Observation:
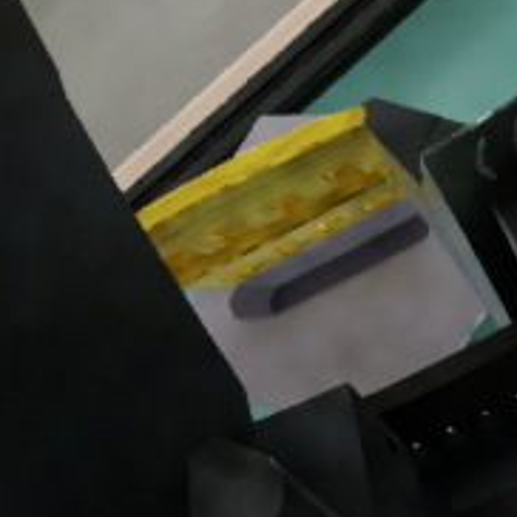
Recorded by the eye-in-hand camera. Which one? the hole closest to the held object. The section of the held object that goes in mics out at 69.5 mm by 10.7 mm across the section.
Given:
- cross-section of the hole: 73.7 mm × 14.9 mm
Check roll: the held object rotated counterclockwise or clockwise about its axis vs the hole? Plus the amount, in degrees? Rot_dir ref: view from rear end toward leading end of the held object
counterclockwise, 0.2 degrees

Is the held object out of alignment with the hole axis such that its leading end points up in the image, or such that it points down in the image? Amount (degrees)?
down, 0.4 degrees

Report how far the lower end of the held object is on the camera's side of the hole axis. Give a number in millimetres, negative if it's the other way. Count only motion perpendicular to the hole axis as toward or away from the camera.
-4

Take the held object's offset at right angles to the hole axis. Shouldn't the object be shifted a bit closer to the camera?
Yes

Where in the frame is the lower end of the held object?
[320, 234]

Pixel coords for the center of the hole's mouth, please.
[328, 263]

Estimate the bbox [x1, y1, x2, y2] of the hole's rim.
[230, 196, 432, 324]

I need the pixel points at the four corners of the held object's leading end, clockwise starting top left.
[227, 273], [411, 176], [419, 190], [233, 287]

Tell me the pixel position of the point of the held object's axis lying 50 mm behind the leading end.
[269, 215]

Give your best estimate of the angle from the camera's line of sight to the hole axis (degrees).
16.0 degrees

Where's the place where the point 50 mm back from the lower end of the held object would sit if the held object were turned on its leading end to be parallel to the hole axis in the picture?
[264, 215]

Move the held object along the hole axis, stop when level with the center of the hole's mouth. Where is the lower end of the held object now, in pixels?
[324, 235]

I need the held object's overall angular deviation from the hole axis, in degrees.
1.5 degrees
